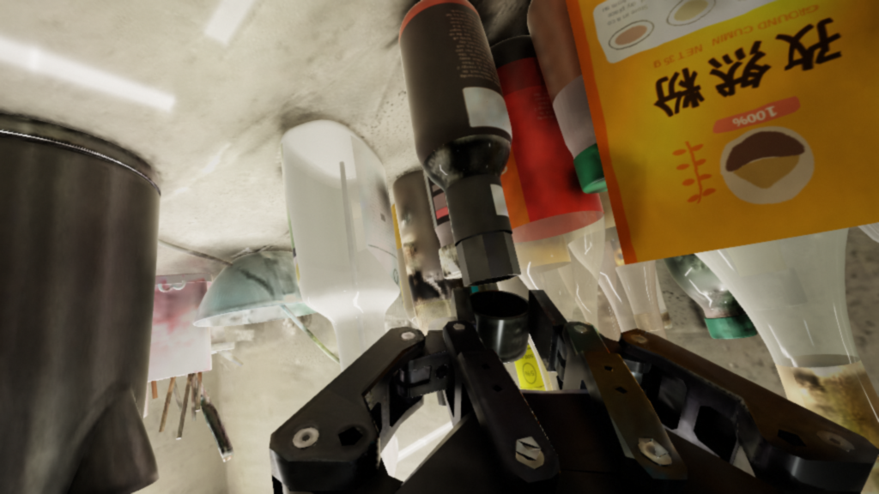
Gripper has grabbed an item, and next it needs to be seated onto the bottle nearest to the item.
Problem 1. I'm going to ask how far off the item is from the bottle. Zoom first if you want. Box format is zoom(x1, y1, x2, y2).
zoom(440, 270, 560, 390)
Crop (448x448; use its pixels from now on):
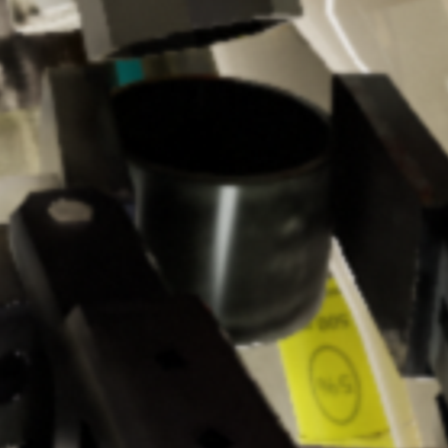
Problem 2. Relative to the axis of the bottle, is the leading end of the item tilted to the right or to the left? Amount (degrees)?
15° right
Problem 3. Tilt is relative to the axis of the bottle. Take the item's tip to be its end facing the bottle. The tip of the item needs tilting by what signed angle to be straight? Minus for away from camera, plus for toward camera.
-28°
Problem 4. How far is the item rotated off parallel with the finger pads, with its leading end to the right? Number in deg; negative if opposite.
-1
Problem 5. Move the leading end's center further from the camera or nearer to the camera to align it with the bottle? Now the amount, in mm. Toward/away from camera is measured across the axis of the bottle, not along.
Can't tell exactly from this view: probably between 8 mm nearer and 11 mm further. I'd look again from closer, or from another side.
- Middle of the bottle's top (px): (194, 39)
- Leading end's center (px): (213, 121)
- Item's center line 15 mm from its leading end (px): (207, 223)
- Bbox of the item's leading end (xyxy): [86, 71, 343, 182]
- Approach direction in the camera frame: [-0.19, -0.96, 0.22]
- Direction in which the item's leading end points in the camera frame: [0.01, -0.96, -0.28]
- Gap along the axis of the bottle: 11 mm
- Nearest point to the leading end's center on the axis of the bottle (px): (213, 121)
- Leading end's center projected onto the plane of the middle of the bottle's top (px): (194, 41)
